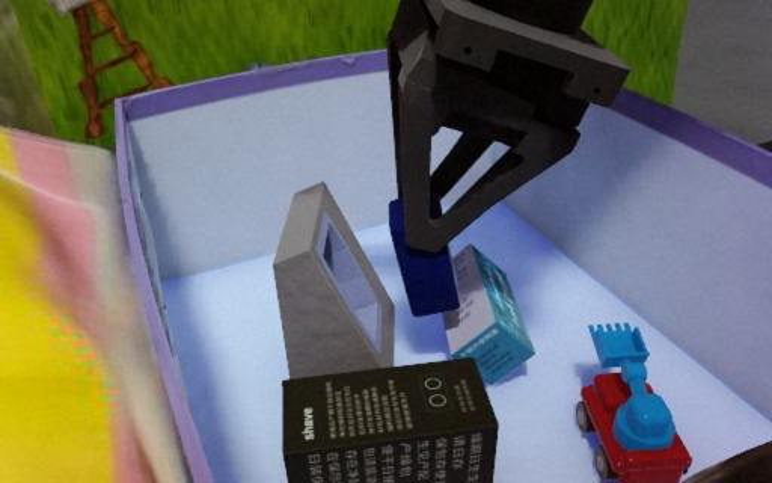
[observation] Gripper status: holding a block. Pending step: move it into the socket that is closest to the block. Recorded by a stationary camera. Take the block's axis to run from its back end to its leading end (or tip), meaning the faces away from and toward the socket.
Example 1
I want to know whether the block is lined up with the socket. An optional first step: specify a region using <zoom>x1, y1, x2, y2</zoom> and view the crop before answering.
<zoom>280, 180, 530, 430</zoom>
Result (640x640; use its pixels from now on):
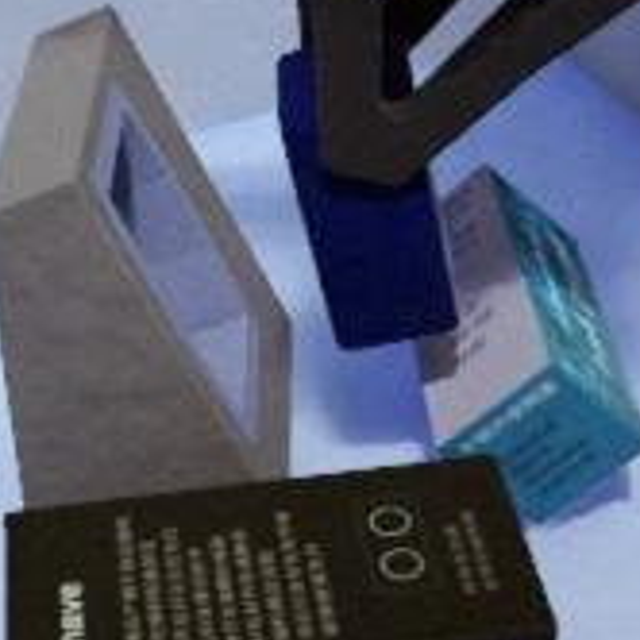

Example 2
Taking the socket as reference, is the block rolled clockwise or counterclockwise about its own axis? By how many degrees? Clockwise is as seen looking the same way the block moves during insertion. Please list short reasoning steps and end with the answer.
Across its leading end, its midline runs from [276, 91] to [334, 310]
Matched to the socket, that would run from [276, 88] to [334, 313]
So it's rolled about 2° counterclockwise
=> Counterclockwise, 2 deg

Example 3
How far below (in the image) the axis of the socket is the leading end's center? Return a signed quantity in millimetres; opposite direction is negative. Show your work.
Leading end at [306, 205], socket at [183, 262]
Gap along the axis ≈ 26.0 mm
Pushed straight in, it lands at [179, 253]
Its miss has a component of 9.6 px up in the image
Scale that way ≈ 5.36 px/mm
Offset = 9.6 / 5.36 = 1.8 mm
=> -1.8

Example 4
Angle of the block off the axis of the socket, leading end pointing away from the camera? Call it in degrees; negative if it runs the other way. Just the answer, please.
-7

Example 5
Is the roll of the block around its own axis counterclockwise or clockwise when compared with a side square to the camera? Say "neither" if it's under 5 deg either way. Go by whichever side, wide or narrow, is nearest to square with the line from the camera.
Counterclockwise

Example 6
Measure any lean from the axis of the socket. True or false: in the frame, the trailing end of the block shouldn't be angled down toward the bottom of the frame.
True

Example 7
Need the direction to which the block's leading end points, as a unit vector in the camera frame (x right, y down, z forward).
[-0.97, 0.19, 0.11]

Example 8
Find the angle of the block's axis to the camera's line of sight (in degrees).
85 deg

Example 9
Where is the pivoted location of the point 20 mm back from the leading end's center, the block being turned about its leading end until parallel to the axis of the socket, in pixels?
[407, 167]

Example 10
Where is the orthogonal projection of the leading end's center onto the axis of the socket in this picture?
[311, 214]
